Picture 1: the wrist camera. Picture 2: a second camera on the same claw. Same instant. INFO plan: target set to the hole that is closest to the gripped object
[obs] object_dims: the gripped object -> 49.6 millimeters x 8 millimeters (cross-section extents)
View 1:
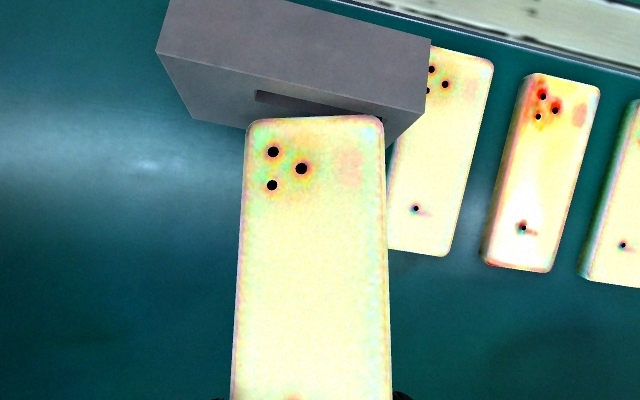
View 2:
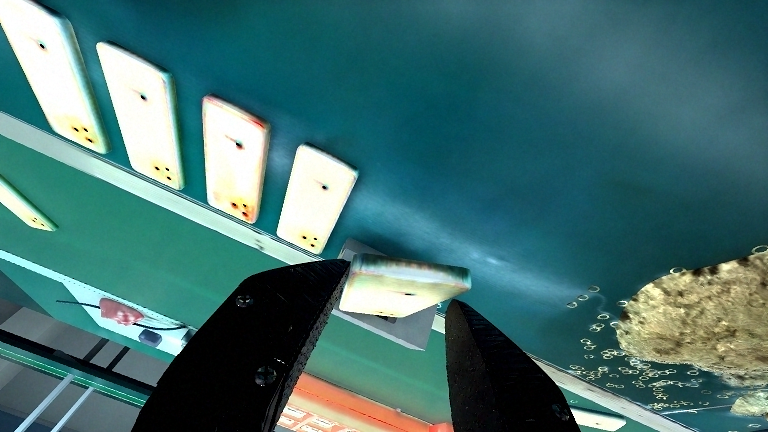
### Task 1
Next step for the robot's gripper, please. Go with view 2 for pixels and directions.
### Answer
Swing the gripped object's back end 5° toward the bottom of the picture and 7° further from the camera, pivoting on its leading end. Turn it 16° clockwise, as seen from its back end. Shift the gripped object 2.9 mm toward the top of the picture and 0.6 mm nearer to the camera. Then push it straight in.
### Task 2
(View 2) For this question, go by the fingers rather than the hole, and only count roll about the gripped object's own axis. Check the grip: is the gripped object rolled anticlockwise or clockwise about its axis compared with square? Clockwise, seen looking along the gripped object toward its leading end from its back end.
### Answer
Anticlockwise
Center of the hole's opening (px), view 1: (321, 109)
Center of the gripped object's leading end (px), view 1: (314, 119)
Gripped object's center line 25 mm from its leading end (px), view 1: (313, 186)
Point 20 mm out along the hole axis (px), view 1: (313, 159)
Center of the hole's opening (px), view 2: (368, 305)
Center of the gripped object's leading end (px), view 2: (371, 308)
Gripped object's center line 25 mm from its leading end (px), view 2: (377, 304)
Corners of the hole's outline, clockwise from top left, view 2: (341, 287), (398, 313), (394, 324), (336, 297)
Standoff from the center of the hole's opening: 5.5 mm
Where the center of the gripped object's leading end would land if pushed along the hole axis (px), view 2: (369, 309)
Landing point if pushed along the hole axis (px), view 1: (316, 106)
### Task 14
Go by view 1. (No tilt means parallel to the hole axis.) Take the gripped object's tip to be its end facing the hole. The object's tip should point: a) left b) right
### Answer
b
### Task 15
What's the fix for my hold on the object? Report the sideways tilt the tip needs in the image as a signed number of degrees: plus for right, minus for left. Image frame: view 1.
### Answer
8°
